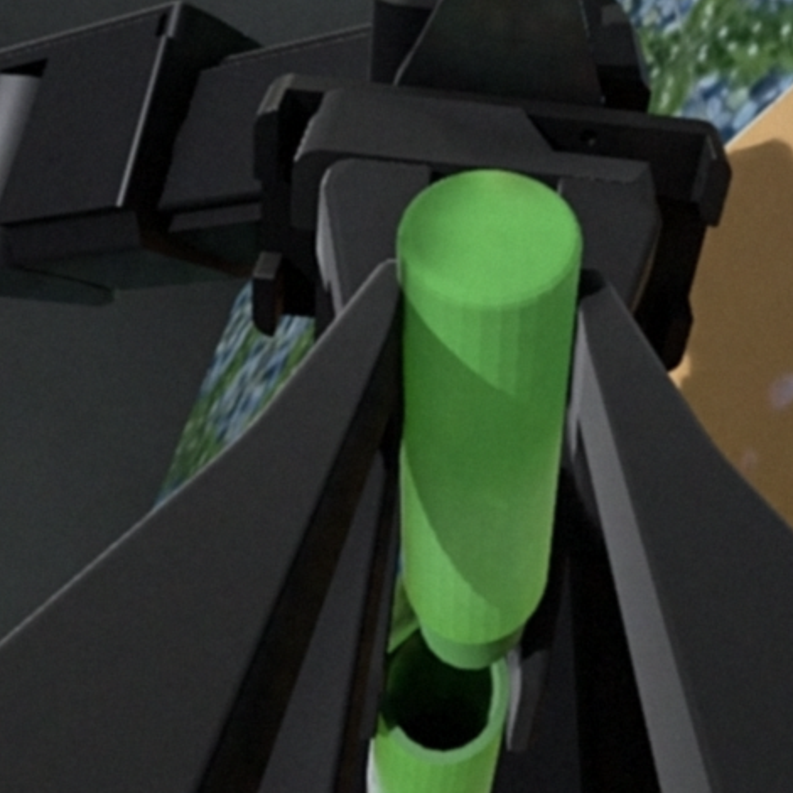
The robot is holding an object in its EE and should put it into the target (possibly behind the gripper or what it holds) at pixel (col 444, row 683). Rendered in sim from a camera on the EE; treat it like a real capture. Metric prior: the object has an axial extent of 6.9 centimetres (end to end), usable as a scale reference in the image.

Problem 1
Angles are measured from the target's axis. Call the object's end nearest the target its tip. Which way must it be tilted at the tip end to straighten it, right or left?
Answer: left
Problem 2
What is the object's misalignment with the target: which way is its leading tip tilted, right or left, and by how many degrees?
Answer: Right, 4 degrees
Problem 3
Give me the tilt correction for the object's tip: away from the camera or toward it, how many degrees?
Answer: Toward the camera, 4°
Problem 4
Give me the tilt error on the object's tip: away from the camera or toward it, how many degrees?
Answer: Away from the camera, 4°
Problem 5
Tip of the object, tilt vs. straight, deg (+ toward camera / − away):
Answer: -4°
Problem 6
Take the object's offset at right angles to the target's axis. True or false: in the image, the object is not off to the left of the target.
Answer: True
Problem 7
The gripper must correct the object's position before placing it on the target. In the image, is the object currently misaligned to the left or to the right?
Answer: To the right
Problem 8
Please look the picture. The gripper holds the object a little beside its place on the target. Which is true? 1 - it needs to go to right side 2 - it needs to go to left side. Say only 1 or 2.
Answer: 2
